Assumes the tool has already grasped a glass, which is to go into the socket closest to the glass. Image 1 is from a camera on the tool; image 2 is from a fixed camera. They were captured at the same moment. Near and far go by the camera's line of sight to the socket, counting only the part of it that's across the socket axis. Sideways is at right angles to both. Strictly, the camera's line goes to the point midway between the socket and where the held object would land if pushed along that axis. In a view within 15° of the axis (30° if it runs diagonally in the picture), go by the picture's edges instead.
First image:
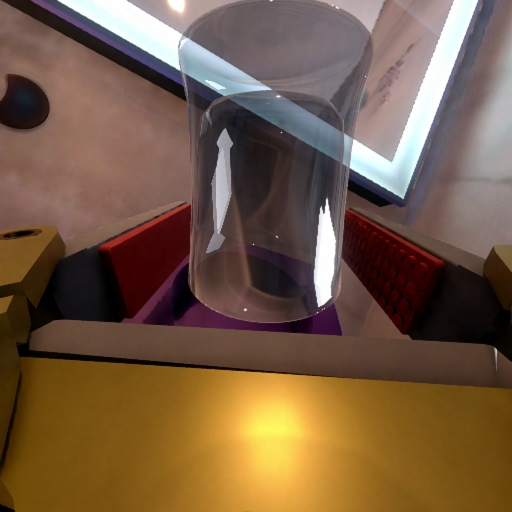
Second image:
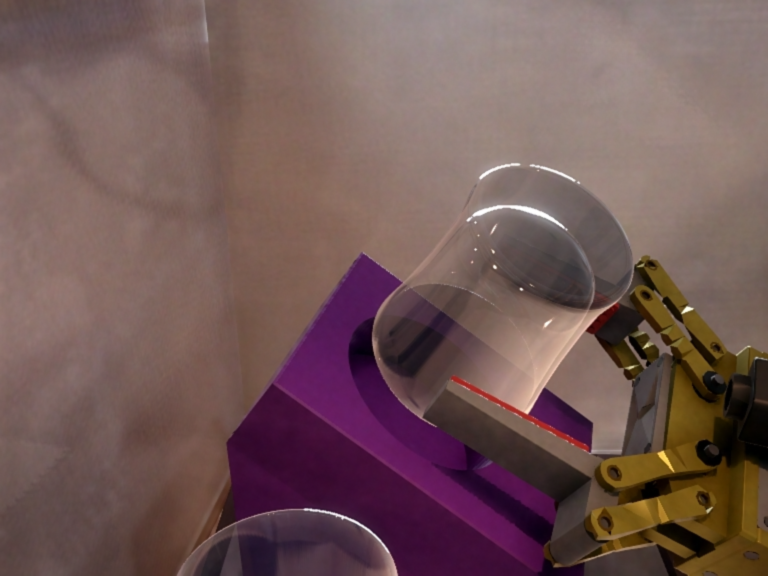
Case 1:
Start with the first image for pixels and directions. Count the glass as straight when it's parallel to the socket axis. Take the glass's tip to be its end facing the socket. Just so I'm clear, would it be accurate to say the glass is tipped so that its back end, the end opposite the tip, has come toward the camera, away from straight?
No

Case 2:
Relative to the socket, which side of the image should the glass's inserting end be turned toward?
Left

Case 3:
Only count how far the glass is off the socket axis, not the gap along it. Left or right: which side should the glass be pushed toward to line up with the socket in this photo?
left

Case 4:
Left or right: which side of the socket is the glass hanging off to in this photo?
right

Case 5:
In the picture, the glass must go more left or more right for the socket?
More left
